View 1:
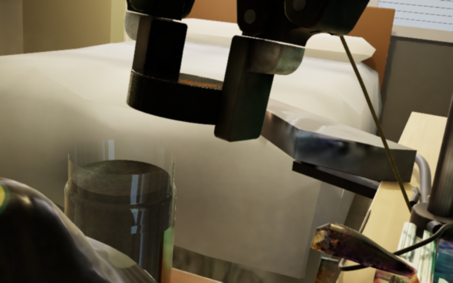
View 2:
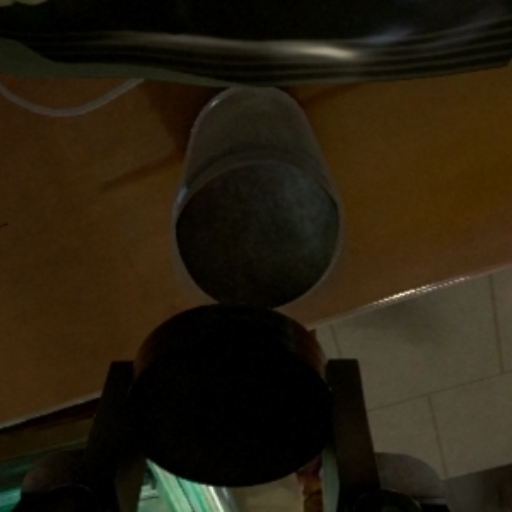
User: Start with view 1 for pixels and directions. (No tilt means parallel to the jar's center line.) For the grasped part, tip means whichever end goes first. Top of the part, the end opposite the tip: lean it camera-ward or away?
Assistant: Camera-ward

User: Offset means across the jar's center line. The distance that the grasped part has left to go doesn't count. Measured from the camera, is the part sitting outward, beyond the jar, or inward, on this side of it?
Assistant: Outward

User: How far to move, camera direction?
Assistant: 11.5 mm toward the camera.

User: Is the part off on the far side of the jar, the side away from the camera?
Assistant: Yes

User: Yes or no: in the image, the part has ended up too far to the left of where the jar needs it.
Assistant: No

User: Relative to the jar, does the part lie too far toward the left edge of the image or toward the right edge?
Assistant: It lies too far toward the right edge.

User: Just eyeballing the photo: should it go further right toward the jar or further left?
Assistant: It should go further left.

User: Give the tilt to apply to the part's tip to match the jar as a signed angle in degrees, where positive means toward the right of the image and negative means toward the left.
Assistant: +6°

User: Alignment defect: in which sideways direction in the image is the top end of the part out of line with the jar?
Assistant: Right

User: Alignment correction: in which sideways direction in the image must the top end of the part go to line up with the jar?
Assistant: Left
